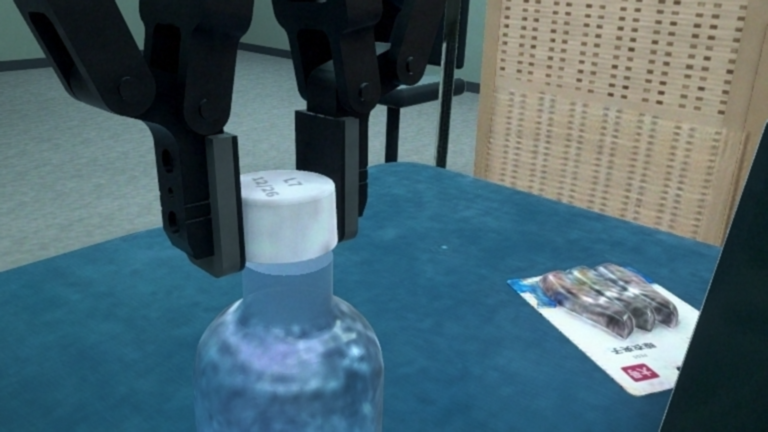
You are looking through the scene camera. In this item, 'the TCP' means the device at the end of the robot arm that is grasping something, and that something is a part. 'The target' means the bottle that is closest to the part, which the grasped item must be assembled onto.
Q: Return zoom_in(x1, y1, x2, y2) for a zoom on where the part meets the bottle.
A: zoom_in(190, 140, 390, 340)
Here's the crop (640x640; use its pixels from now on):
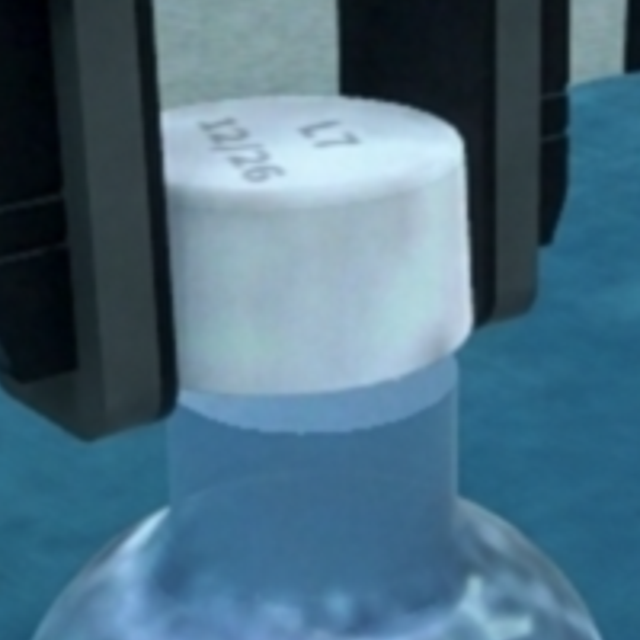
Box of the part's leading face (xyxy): [105, 268, 472, 398]
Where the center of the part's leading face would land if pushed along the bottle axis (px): (291, 369)
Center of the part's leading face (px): (290, 328)
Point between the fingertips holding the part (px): (267, 281)
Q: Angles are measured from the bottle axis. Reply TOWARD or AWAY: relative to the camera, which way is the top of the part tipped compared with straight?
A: AWAY
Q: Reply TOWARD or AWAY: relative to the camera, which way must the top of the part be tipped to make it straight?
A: TOWARD
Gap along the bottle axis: 4.0 mm
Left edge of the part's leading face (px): (105, 337)
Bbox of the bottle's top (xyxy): [163, 310, 457, 433]
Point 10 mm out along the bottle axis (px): (310, 264)
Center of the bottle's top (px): (311, 368)
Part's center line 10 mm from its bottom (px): (285, 221)
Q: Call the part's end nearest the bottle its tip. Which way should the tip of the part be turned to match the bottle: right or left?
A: Left
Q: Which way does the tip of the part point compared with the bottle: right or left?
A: Right
